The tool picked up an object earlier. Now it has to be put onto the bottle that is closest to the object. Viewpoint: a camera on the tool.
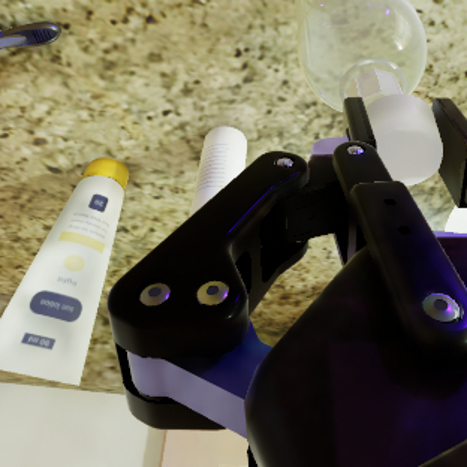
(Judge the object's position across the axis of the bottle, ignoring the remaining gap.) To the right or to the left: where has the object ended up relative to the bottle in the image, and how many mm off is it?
To the right, 4 mm
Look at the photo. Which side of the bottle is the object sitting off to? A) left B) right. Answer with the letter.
B
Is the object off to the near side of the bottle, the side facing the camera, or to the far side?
near
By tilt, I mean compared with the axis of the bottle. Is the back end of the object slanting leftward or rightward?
It slants leftward.
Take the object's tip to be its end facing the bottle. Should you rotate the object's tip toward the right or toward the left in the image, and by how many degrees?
Toward the left, 4°
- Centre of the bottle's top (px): (380, 114)
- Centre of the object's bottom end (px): (395, 124)
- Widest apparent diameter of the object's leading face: 78 px
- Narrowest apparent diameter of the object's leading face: 58 px
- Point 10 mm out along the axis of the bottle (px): (385, 131)
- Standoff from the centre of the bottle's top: 0.010 m
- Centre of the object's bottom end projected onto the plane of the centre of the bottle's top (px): (389, 107)
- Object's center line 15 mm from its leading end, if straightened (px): (404, 152)
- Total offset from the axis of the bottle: 0.005 m
